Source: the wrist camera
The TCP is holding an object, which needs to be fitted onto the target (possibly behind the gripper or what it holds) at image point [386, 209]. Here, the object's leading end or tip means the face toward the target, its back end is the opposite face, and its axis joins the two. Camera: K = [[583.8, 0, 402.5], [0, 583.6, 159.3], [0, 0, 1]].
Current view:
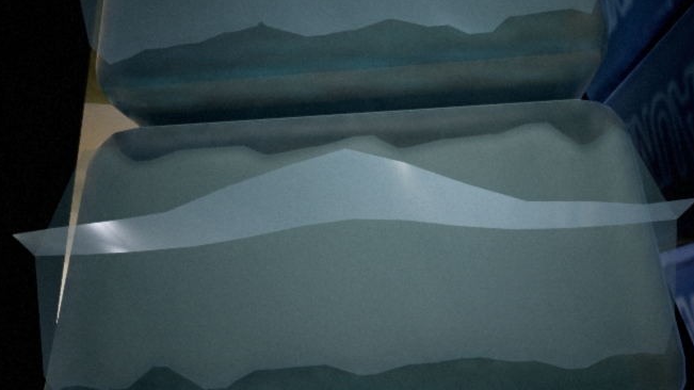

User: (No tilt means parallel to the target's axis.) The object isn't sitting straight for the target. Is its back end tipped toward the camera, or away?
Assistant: Toward
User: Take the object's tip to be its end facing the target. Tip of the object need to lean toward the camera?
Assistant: Yes
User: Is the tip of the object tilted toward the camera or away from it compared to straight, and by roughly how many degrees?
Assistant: Away from the camera, 6°
